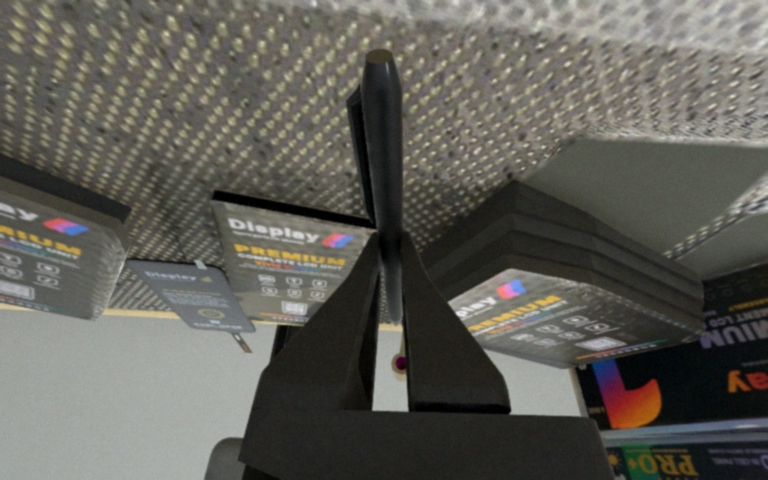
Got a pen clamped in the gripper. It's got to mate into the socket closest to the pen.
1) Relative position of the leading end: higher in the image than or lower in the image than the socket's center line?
Higher

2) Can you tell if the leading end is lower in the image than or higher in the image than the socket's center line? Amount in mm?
Higher, 2.3 mm

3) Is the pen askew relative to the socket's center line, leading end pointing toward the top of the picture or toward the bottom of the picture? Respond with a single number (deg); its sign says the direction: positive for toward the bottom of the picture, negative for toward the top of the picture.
-1

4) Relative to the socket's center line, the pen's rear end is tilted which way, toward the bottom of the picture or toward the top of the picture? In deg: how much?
Down, 1°

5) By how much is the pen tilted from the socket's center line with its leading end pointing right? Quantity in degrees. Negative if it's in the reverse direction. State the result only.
-1

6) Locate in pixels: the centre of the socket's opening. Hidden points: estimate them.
(402, 363)

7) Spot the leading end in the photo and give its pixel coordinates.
(396, 325)

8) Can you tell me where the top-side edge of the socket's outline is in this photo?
(401, 357)

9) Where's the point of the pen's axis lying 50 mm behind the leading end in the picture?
(394, 294)

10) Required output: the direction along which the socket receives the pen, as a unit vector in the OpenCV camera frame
[0.06, 0.56, 0.83]

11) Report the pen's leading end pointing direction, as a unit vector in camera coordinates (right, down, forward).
[0.05, 0.54, 0.84]

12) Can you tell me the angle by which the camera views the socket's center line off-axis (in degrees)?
14°

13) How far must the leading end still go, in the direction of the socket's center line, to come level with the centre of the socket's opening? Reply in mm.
Unclear from nearly end-on: probably 80 to 112 mm. A look from the side would help.

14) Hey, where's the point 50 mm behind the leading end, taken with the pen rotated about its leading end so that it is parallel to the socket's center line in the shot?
(393, 292)

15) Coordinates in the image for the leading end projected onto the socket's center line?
(399, 328)

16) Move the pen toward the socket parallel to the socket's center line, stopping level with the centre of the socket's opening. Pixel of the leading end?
(399, 360)

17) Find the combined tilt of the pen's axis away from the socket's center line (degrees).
1°
